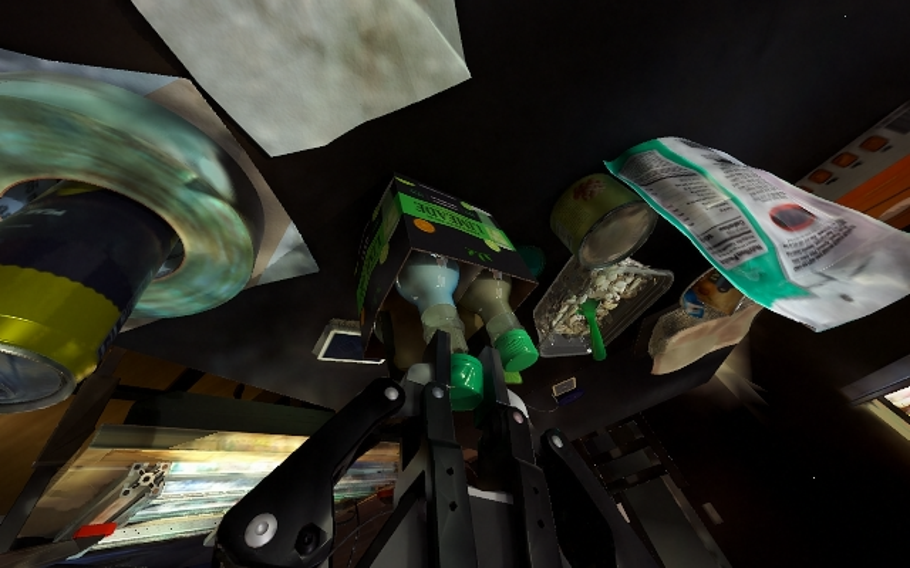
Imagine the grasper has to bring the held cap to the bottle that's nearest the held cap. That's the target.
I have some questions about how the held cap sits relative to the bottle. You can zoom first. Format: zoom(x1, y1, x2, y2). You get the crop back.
zoom(370, 290, 520, 440)
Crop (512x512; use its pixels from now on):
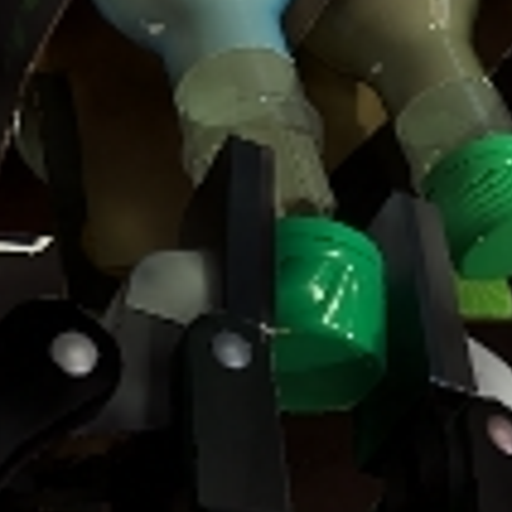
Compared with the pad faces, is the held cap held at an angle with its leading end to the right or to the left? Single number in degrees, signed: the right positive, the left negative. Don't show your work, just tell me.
0
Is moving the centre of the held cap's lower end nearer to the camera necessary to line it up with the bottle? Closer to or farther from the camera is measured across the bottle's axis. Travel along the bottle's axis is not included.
No
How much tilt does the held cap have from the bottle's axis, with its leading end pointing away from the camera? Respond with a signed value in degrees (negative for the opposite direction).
9
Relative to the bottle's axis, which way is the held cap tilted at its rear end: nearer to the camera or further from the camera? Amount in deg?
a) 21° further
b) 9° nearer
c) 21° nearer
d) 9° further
b
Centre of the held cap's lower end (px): (303, 263)
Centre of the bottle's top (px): (278, 228)
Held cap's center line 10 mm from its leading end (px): (300, 320)
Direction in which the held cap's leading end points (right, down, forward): [0.06, -0.64, 0.76]
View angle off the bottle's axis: 61°
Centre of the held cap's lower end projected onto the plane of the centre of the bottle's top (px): (287, 213)
